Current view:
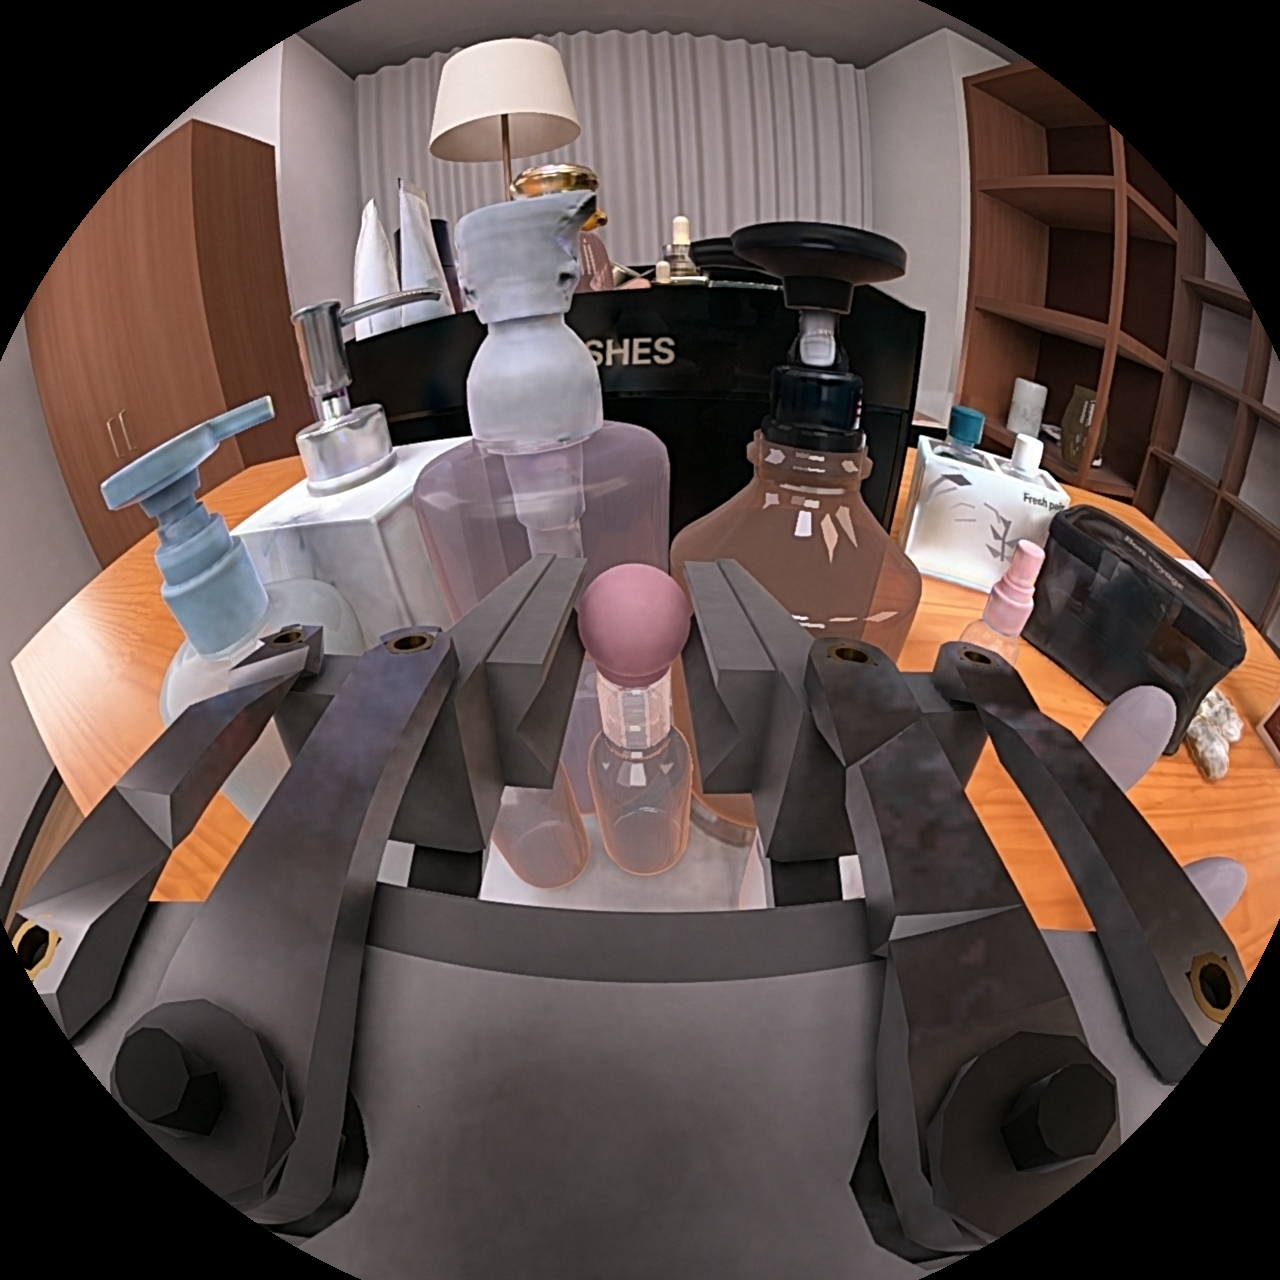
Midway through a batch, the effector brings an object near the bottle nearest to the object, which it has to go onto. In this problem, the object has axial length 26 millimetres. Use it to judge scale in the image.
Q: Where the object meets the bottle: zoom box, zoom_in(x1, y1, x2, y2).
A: zoom_in(510, 540, 730, 760)
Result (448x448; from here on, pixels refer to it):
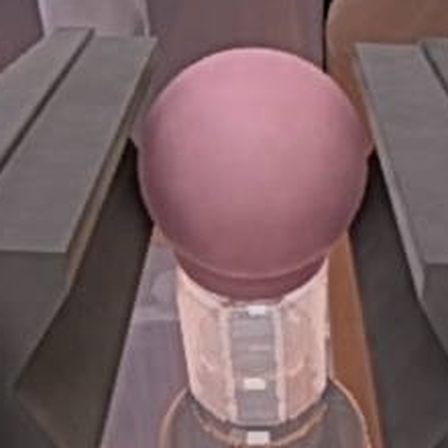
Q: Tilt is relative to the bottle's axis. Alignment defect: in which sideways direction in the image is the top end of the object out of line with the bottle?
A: Right
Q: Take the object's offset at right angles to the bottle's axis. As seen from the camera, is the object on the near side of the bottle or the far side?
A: far
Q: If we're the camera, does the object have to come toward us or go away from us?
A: toward us
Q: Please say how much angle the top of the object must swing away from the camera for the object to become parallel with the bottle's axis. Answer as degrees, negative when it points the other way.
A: +9.8
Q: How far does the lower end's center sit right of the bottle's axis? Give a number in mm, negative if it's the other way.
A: +0.2
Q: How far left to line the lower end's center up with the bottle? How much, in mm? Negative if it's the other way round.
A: +0.2
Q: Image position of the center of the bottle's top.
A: x=250, y=262
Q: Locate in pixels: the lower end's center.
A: x=250, y=237
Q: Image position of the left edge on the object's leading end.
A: x=170, y=239
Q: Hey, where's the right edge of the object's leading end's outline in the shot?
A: x=329, y=234
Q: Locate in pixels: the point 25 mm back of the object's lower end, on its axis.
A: x=255, y=82
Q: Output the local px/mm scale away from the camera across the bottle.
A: 5.6
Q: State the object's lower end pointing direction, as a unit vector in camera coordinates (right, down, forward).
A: [-0.03, 0.66, 0.75]
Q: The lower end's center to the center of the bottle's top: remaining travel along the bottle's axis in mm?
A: 2.0 mm
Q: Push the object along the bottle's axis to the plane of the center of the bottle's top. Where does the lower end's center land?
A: x=251, y=249
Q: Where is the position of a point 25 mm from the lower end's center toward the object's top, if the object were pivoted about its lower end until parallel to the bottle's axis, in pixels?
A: x=237, y=58
